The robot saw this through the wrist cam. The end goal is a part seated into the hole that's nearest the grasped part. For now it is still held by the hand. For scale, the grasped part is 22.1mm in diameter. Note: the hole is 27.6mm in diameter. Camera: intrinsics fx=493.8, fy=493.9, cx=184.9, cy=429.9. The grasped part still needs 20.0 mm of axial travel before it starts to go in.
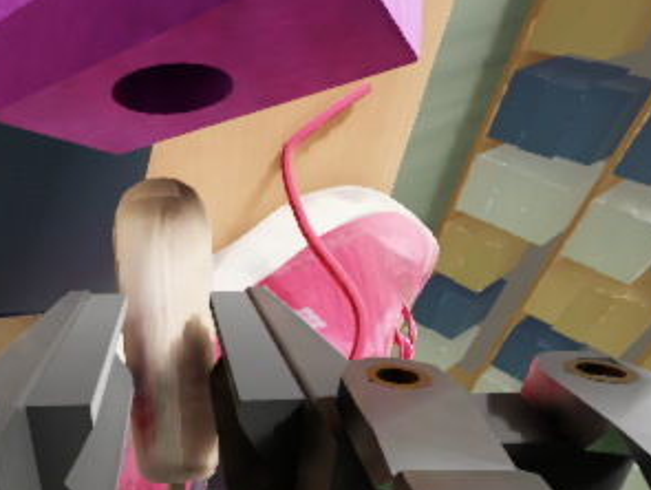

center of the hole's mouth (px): (172, 91)
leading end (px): (159, 183)
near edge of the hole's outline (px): (171, 62)
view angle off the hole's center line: 70°
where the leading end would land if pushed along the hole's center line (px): (151, 82)
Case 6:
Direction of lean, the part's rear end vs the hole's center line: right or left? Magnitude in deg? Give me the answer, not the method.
0°
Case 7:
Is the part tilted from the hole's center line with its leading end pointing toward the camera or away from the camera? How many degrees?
away, 7°
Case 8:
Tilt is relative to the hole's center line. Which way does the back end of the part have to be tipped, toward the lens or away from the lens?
Away from the lens
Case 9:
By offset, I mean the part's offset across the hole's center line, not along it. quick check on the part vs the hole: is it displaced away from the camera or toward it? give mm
toward the camera, 6 mm
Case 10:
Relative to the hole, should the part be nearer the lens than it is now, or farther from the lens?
Farther
